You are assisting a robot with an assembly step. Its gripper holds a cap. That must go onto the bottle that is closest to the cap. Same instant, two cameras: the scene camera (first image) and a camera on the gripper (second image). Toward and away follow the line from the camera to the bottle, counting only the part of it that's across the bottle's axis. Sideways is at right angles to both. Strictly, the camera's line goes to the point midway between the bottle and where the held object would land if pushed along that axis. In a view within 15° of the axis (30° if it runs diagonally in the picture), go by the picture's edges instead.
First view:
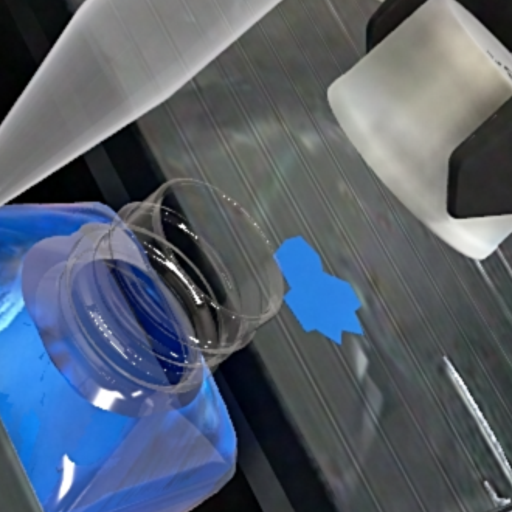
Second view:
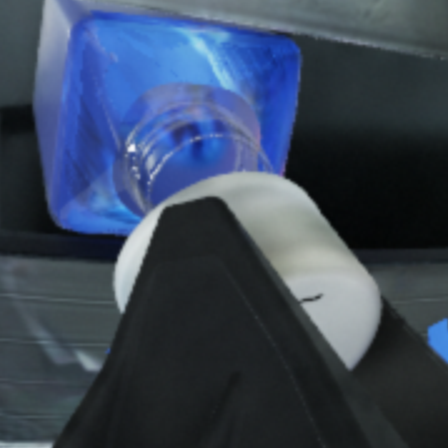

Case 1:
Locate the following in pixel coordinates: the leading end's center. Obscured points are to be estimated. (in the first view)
[407, 172]
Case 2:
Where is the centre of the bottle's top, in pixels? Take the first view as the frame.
[222, 247]
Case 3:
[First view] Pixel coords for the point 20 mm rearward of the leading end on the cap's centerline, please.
[492, 95]
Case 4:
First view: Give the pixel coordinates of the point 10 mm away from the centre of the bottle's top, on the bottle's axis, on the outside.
[256, 220]
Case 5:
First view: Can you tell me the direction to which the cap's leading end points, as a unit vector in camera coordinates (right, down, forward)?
[-0.71, 0.64, 0.30]
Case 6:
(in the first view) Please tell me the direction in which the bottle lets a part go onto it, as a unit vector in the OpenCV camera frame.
[-0.69, 0.51, 0.51]
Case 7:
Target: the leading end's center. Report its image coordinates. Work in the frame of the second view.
[220, 261]
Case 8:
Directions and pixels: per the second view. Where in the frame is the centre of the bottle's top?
[212, 194]
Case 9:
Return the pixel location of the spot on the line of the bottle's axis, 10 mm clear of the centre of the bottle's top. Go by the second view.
[224, 209]
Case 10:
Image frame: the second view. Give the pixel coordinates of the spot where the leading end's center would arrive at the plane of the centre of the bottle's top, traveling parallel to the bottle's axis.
[166, 177]
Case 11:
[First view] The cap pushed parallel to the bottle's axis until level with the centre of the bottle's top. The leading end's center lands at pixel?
[240, 303]
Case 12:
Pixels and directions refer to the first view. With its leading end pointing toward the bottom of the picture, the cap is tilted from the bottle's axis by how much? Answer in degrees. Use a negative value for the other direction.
4
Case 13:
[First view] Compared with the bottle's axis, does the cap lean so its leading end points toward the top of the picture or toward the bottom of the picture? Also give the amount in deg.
Down, 4°
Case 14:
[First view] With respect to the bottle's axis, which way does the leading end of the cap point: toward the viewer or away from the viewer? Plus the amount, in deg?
Toward, 14°
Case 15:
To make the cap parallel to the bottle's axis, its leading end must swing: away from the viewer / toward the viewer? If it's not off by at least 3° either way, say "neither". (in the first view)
Away
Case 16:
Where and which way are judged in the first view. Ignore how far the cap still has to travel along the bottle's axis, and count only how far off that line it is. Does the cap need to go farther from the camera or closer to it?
Farther from the camera, by 7.4 mm.
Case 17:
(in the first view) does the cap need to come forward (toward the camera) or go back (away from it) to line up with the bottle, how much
back, 7.4 mm
